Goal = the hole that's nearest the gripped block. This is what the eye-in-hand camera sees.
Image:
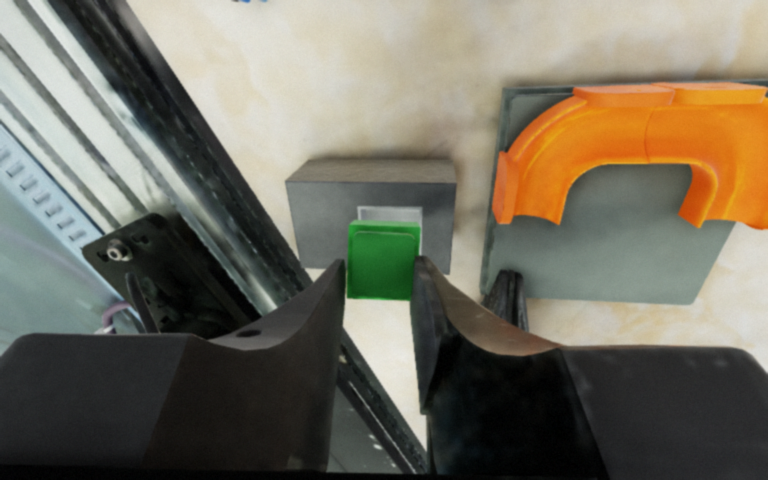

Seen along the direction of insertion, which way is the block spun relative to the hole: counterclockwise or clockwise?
It's spun clockwise.
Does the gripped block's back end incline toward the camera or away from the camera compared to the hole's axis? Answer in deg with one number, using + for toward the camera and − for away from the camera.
21
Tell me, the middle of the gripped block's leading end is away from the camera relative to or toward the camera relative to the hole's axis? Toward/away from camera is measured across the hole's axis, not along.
toward
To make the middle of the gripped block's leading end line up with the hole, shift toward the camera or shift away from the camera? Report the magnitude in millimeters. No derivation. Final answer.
3.8 mm away
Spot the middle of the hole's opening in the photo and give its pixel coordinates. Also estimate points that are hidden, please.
(390, 237)
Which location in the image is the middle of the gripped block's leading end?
(384, 253)
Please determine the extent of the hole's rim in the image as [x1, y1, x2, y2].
[360, 208, 419, 263]
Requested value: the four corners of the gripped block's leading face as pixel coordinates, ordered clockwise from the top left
(354, 218), (417, 221), (413, 288), (351, 284)
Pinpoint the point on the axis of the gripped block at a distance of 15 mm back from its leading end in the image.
(383, 261)
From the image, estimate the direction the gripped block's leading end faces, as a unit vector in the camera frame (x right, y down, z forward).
[0.01, -0.16, 0.99]
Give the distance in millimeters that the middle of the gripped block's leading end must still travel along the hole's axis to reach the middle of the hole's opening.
23.6 mm
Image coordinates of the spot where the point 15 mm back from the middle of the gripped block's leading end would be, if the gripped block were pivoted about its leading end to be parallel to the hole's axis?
(379, 272)
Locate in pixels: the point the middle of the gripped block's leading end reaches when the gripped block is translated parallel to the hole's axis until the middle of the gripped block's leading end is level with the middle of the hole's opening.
(389, 230)
